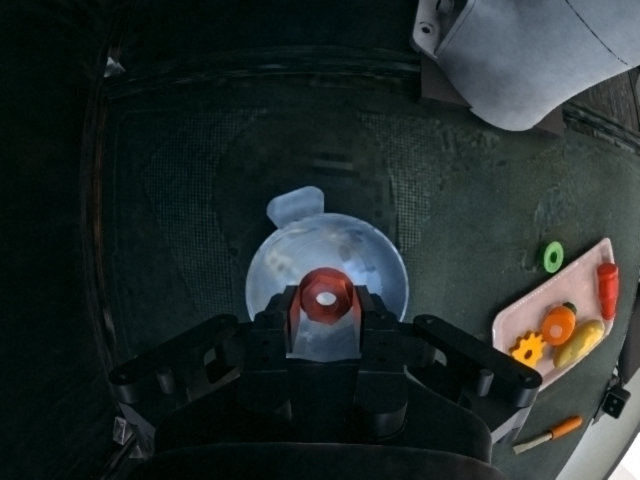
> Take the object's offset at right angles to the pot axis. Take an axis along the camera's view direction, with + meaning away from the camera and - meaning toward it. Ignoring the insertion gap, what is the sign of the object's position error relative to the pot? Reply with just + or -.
-
